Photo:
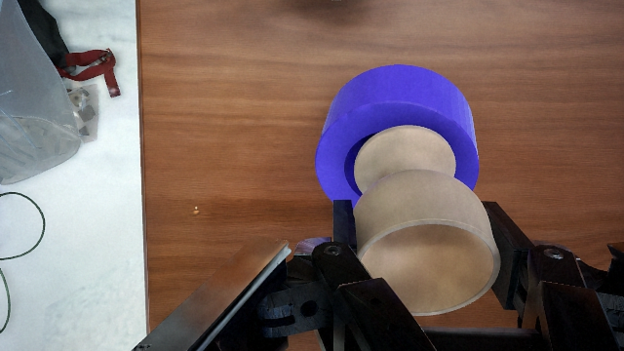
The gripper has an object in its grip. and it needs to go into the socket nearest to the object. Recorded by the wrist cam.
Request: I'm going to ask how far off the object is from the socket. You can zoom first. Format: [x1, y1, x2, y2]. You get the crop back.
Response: [290, 60, 560, 330]
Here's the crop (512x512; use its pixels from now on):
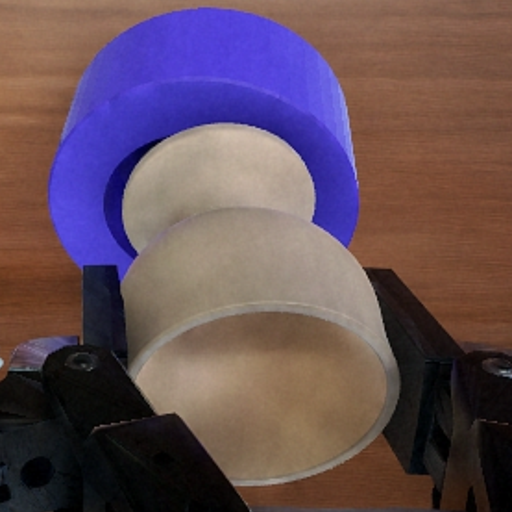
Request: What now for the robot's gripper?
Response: Swing the object's back end 9 degrees left, pivoting on its leading end. Move the object 3.9 mm left and 7.1 mm to the far side. Then slide it straight in.
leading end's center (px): (215, 200)
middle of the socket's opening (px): (197, 212)
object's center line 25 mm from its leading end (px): (230, 275)
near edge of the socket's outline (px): (202, 132)
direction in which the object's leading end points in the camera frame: [0.04, -0.61, 0.79]
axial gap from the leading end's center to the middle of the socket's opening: 4.3 mm
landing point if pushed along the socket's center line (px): (216, 189)
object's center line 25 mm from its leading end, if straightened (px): (210, 277)
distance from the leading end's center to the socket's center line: 8.1 mm
